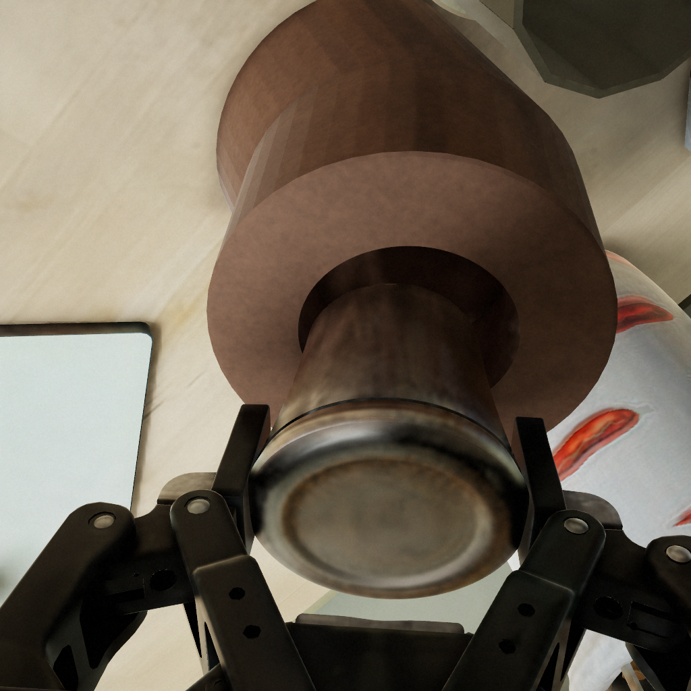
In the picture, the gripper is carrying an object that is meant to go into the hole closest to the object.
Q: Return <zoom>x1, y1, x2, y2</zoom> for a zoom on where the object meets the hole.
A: <zoom>160, 80, 580, 500</zoom>
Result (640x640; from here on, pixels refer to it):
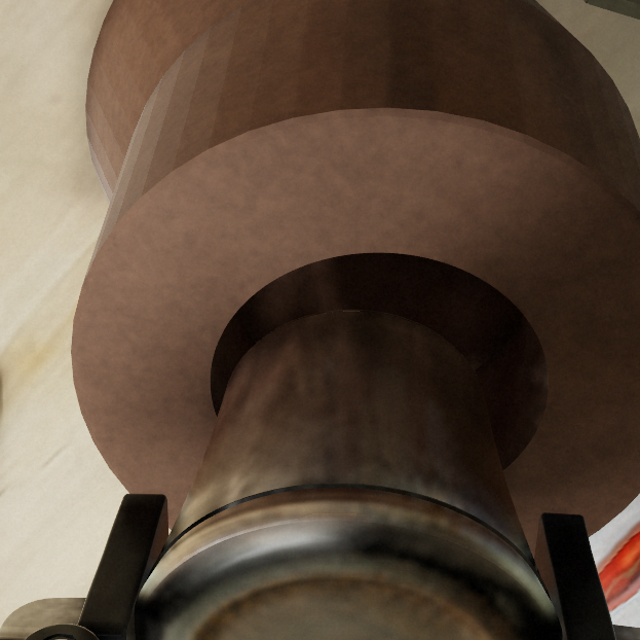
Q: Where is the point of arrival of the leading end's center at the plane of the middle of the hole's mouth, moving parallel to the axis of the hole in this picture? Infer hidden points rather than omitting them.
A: (354, 406)
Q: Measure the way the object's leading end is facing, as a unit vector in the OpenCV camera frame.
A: [0.07, -0.64, 0.77]
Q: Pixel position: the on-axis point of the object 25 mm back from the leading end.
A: (349, 508)
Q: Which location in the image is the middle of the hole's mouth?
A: (377, 393)
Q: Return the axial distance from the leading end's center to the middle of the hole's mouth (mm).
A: 2.2
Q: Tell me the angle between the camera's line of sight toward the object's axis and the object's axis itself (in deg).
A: 40
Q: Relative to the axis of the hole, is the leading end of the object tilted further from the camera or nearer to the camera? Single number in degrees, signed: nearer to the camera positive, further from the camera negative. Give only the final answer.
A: -1
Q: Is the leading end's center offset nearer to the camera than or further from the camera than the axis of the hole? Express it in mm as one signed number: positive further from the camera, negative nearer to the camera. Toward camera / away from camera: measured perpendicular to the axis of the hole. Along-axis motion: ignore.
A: 3.4
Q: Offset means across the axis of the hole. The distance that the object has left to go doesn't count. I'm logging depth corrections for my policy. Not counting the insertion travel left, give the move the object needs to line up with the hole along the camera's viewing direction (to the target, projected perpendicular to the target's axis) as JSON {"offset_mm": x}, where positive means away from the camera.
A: {"offset_mm": -3.4}
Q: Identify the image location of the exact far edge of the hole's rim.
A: (373, 512)
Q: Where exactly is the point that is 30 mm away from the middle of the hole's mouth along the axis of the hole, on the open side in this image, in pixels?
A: (375, 507)
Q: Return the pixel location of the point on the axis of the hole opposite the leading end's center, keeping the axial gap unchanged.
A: (377, 400)
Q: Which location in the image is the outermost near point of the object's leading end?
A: (356, 306)
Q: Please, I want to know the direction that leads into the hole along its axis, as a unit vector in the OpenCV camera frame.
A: [0.07, -0.65, 0.76]
